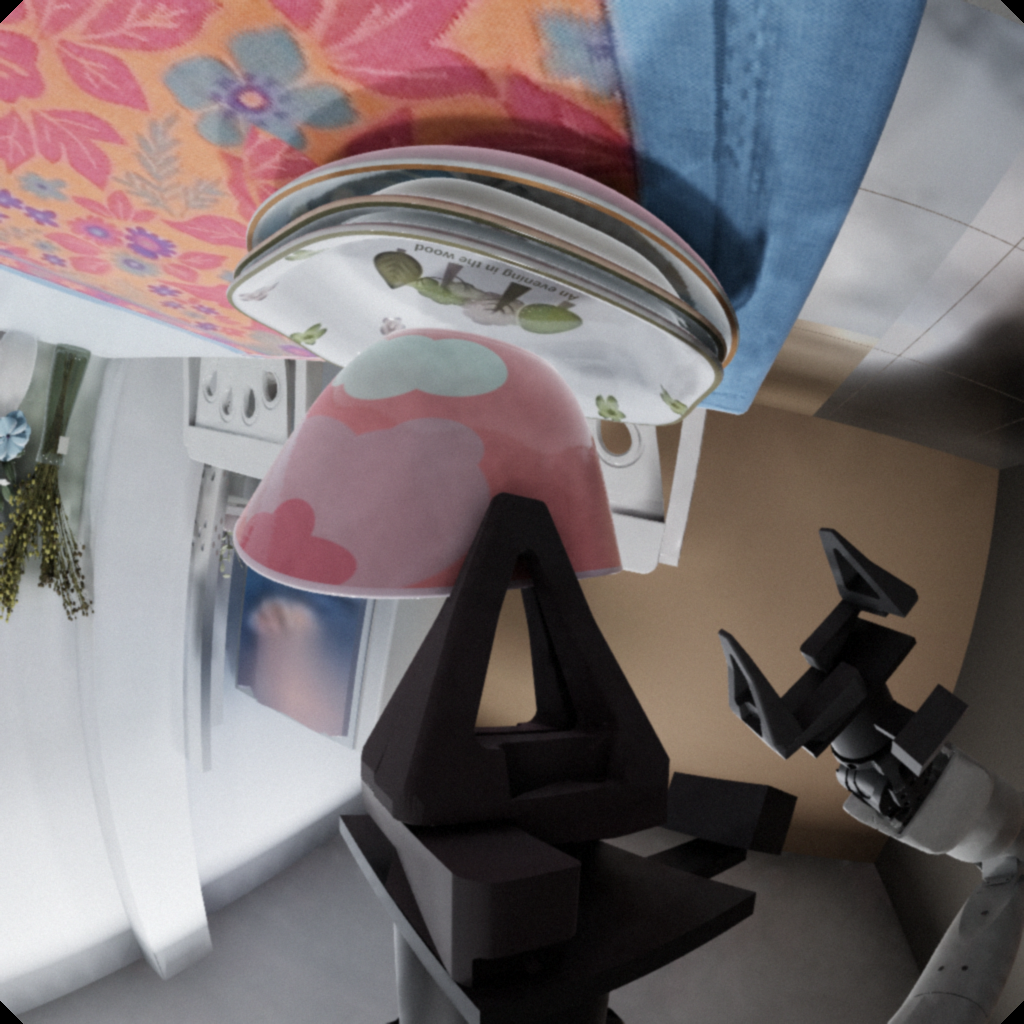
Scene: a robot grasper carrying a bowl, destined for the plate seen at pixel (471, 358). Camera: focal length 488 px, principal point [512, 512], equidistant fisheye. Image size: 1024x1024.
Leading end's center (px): [471, 359]
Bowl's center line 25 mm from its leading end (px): [457, 422]
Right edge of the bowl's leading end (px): [558, 380]
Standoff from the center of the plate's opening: 0.0036 m
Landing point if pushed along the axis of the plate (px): [473, 351]
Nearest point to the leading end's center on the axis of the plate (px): [469, 366]
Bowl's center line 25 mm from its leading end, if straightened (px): [456, 421]
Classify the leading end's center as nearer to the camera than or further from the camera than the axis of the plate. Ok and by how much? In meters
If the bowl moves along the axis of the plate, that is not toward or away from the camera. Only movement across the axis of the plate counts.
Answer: 0.0113 m nearer
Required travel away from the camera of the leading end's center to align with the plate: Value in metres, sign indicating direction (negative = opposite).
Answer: 0.0113
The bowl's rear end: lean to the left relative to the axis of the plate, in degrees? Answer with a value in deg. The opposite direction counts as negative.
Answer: -1
